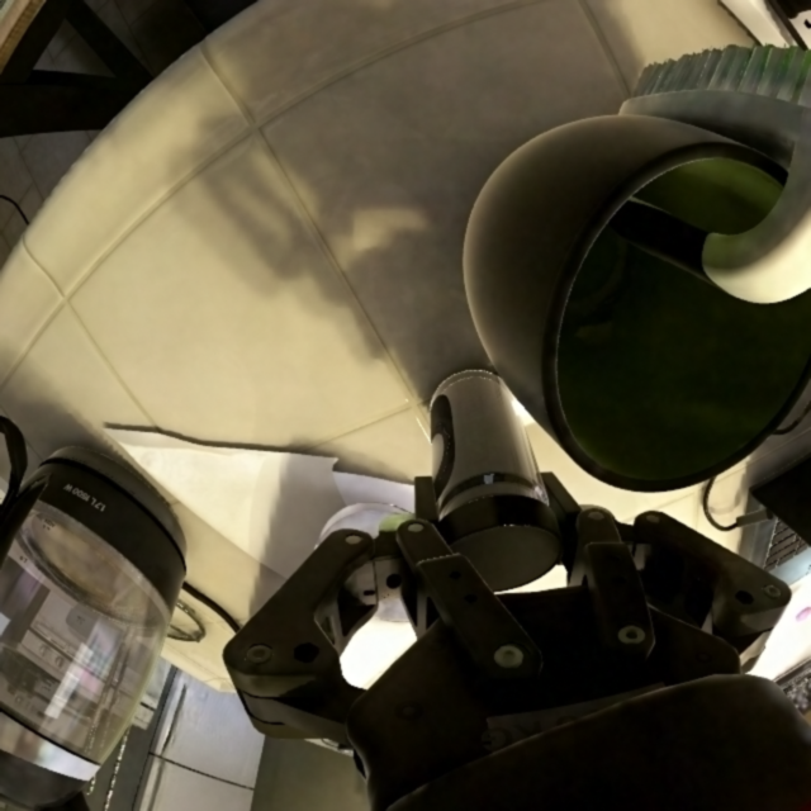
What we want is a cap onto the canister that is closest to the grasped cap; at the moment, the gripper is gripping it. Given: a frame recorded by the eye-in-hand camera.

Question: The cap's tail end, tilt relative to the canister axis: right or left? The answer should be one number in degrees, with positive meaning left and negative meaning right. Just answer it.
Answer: -1

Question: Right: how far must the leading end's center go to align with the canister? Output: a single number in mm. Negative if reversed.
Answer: +0.2

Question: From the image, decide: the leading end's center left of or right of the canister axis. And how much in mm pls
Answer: Left, 0.2 mm

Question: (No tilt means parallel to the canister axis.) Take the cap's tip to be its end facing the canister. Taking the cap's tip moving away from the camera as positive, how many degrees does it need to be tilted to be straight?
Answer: 5°

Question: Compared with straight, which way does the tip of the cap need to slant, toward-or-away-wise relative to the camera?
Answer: Away from the camera

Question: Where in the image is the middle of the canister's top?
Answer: x=492, y=520

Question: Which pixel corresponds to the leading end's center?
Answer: x=494, y=535

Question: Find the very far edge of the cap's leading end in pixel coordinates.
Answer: x=499, y=566

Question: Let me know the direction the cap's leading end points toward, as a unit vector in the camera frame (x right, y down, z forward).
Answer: [0.00, -0.60, 0.80]

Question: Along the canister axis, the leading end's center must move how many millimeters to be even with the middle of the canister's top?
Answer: 6.9 mm

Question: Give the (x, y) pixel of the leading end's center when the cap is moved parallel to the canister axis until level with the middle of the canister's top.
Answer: x=492, y=521

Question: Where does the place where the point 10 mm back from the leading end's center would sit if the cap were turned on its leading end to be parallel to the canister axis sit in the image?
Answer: x=498, y=557
